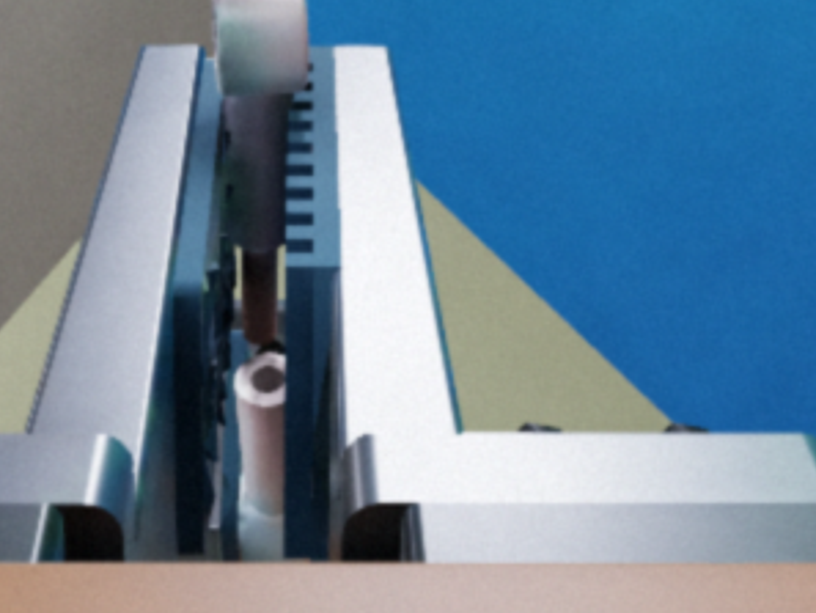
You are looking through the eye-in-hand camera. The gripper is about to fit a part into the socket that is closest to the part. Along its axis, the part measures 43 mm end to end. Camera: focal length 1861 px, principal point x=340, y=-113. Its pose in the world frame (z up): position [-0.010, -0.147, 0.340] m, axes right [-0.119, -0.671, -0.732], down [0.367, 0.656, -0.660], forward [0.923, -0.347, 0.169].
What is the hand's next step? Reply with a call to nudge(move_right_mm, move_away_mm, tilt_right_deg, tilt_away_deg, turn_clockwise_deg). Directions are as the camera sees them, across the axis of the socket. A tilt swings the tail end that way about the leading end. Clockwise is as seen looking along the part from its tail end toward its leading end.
nudge(0.8, 1.7, 0, -2, 0)

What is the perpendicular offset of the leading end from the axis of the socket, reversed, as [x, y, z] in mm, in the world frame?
[0.8, -1.6, 0.4]

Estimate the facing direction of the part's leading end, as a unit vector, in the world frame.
[0.85, 0.33, -0.41]

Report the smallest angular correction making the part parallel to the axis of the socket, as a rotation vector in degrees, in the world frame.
[0, -1, -1]

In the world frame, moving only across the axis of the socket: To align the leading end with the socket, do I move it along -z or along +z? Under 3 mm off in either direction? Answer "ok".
ok

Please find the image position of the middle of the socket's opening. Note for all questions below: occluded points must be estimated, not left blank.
x=267, y=380

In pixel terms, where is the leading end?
x=259, y=333

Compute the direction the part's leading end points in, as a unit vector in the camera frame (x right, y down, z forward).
[-0.02, 0.80, 0.60]

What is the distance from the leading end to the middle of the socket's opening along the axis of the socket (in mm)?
9.4 mm

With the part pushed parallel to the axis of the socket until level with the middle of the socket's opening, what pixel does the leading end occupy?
x=259, y=394

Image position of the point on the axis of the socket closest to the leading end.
x=267, y=319
